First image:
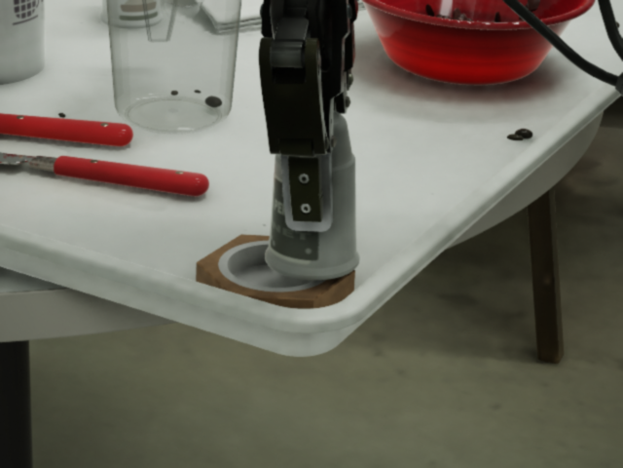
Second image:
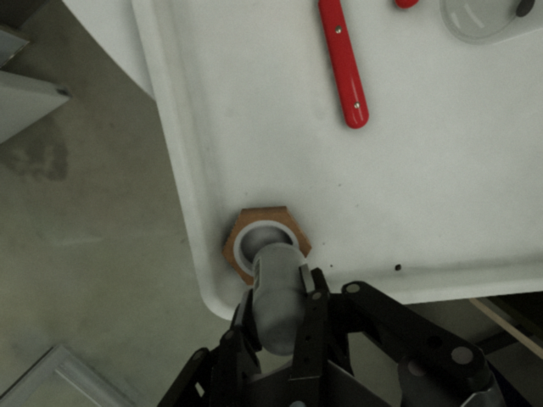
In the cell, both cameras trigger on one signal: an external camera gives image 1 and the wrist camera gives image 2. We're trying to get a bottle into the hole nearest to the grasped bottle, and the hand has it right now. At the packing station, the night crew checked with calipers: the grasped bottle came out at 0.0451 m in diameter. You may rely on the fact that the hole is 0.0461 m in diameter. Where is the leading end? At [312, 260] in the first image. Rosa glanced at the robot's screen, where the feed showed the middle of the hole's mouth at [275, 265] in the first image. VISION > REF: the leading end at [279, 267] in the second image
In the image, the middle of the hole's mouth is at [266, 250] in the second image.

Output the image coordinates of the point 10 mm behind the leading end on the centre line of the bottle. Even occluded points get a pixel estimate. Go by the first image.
[312, 240]
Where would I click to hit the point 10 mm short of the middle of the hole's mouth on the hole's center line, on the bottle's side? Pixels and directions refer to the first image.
[276, 246]
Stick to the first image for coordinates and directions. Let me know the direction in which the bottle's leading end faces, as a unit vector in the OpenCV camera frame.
[-0.03, 0.91, 0.41]
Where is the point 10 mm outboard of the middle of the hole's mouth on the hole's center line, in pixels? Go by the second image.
[266, 257]
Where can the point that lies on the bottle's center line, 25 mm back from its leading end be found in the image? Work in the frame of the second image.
[280, 285]
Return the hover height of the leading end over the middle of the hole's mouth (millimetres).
3.0 mm
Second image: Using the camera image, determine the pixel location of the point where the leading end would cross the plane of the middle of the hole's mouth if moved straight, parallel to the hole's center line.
[279, 265]
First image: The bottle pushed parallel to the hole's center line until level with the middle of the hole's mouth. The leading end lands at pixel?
[311, 265]
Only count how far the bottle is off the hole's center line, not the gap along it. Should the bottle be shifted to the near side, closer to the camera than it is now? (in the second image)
Yes
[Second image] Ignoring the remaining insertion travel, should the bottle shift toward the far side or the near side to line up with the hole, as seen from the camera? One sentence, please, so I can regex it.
It should shift toward the near side.
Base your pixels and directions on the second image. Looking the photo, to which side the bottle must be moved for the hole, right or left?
Left
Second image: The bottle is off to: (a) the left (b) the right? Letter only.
b
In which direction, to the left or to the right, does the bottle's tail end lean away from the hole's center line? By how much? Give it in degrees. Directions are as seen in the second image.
0°
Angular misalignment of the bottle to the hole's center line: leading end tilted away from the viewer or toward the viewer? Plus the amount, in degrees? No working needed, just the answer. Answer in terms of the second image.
Away, 1°
